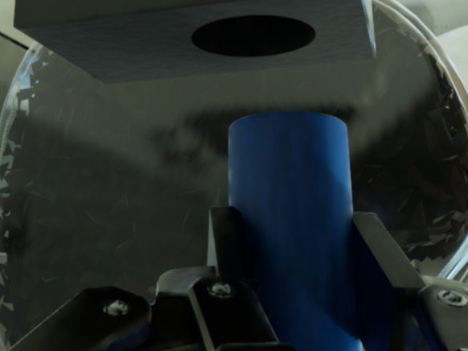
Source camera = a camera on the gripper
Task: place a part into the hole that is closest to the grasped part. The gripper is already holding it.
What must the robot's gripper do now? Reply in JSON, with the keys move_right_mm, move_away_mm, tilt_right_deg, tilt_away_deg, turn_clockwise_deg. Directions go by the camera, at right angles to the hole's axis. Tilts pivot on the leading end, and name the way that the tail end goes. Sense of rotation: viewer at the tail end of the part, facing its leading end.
{"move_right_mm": -7.5, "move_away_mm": -7.7, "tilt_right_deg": 1, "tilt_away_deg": 4, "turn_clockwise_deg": 0}
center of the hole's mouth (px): (252,37)
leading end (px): (286,127)
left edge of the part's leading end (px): (228,128)
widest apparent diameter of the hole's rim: 124 px
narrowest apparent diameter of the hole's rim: 42 px
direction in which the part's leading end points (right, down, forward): [0.03, -0.93, 0.36]
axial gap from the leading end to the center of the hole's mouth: 0.0216 m
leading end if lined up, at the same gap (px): (255,121)
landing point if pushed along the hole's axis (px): (283,46)
